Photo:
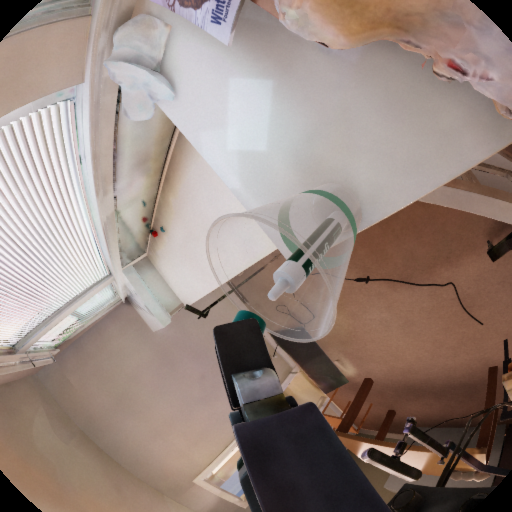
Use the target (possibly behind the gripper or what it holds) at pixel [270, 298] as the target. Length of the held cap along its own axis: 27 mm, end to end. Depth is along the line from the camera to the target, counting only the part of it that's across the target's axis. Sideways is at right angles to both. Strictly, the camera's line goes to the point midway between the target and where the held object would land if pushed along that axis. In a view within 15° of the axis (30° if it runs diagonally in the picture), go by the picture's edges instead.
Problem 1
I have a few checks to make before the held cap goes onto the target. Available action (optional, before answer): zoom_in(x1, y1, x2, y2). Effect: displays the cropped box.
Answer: zoom_in(210, 260, 310, 360)
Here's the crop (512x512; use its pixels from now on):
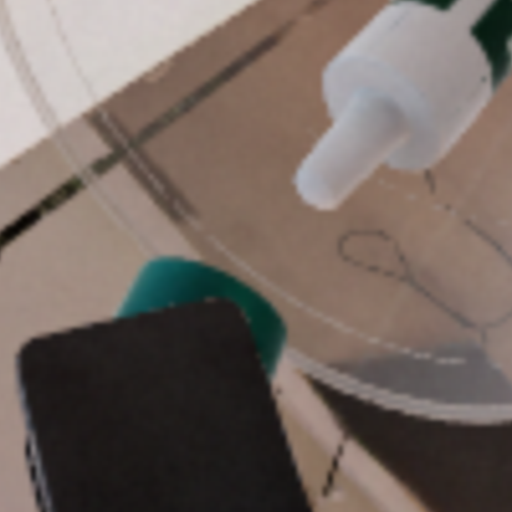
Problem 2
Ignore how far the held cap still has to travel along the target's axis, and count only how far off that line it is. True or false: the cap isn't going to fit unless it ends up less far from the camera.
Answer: False
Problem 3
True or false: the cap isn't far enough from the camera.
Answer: True
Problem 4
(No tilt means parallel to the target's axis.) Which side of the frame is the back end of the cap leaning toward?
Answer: Right
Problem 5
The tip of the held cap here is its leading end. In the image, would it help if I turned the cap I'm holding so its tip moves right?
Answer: Yes
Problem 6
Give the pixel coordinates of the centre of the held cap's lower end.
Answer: (214, 303)
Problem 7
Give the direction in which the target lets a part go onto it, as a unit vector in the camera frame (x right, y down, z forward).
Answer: [0.61, -0.53, 0.58]
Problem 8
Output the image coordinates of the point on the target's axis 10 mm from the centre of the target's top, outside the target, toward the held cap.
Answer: (254, 254)
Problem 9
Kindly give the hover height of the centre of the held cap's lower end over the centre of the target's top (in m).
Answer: 0.0188
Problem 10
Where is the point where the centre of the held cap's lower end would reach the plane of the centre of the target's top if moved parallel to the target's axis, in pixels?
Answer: (318, 190)
